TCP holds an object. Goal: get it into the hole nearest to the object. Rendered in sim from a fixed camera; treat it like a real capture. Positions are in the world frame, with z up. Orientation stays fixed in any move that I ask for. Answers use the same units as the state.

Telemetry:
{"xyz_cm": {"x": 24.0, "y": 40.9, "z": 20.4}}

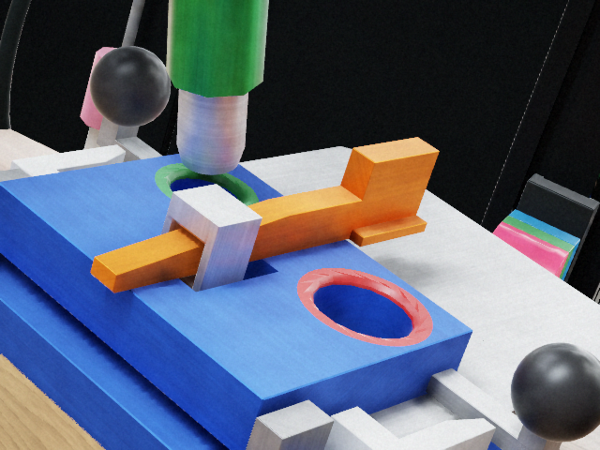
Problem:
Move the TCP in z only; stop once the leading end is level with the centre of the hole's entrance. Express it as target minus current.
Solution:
{"x": 0.0, "y": 0.0, "z": -0.6}
